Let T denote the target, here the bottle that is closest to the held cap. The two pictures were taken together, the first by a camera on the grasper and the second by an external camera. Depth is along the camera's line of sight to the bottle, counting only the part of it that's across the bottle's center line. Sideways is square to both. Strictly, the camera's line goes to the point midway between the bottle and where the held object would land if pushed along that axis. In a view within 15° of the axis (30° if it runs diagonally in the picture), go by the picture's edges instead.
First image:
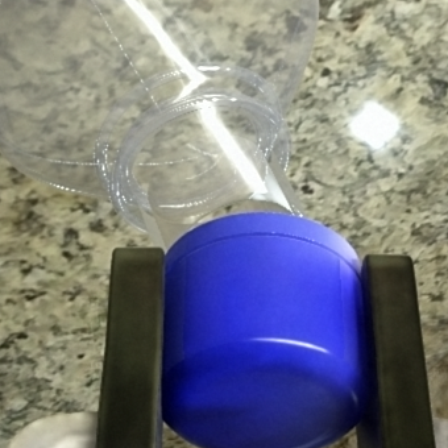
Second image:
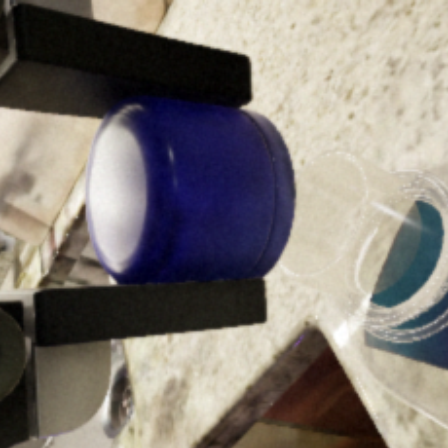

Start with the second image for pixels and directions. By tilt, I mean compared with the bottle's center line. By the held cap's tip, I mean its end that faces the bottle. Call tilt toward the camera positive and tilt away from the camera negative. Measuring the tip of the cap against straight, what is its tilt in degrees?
-8°
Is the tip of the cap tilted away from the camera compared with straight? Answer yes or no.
yes
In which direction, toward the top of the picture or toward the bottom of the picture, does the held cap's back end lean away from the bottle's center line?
down
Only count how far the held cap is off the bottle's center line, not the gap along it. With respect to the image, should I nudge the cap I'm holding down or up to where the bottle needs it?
up
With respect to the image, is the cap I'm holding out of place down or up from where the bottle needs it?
down
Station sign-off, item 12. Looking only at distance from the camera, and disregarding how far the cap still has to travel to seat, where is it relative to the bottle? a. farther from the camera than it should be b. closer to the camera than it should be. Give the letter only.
a
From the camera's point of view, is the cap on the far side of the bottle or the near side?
The far side
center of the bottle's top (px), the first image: (237, 248)
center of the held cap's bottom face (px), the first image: (260, 279)
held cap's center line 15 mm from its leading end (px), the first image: (261, 362)
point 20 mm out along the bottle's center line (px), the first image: (279, 343)
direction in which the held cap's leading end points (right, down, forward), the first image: [0.01, -0.71, 0.71]
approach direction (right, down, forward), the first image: [-0.32, -0.66, 0.68]
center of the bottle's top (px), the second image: (316, 214)
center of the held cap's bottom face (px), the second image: (238, 199)
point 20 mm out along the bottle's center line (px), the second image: (228, 173)
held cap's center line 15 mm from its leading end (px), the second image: (163, 196)
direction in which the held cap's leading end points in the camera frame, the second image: [0.79, -0.06, 0.61]
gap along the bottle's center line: 12.7 mm
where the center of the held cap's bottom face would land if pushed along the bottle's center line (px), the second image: (290, 222)
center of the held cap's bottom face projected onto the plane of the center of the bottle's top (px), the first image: (233, 220)
